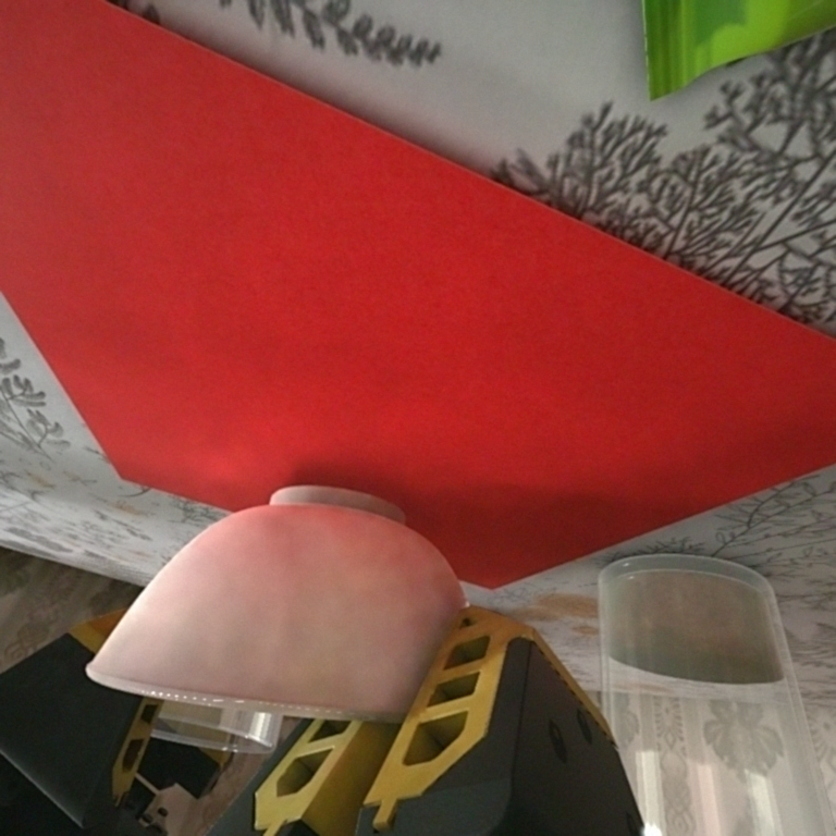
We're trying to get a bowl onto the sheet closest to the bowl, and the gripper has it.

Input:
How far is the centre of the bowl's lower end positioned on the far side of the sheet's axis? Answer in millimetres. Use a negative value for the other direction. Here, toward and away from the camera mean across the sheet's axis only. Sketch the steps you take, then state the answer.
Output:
Leading end at (339, 508), sheet at (358, 459)
Gap along the axis ≈ 6.3 mm
Pushed straight on, it lands at (344, 493)
Its miss has a component of 35.9 px away from the camera
Scale that way ≈ 1.17 px/mm
Offset = 35.9 / 1.17 = 30.7 mm
Answer: 30.7
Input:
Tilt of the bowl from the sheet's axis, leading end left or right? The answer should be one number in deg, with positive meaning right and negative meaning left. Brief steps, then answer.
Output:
Leading end at (339, 508)
50 mm back along its center line: (310, 659)
If it were straight, that would be at (292, 656)
The difference has a component of 18.5 px right
At about 3.17 px/mm, that's 18.5 / 3.17 = 5.8 mm
Its rear end leans asin(5.8 / 50) = 7° that way, so its leading end points left
Answer: -7
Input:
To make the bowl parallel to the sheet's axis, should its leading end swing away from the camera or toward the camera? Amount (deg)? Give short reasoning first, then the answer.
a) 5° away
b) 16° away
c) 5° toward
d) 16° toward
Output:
If it were straight, the bowl would be seen about 70° from end-on
It's seen about 75° from end-on
Its rear end leans 75 - 70 = 5° away from the camera, so its leading end points toward the camera
Answer: a
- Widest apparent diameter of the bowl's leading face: 135 px
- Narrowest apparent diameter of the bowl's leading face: 36 px
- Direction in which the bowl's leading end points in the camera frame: [0.10, -0.88, 0.47]
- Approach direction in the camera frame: [0.19, -0.81, 0.56]
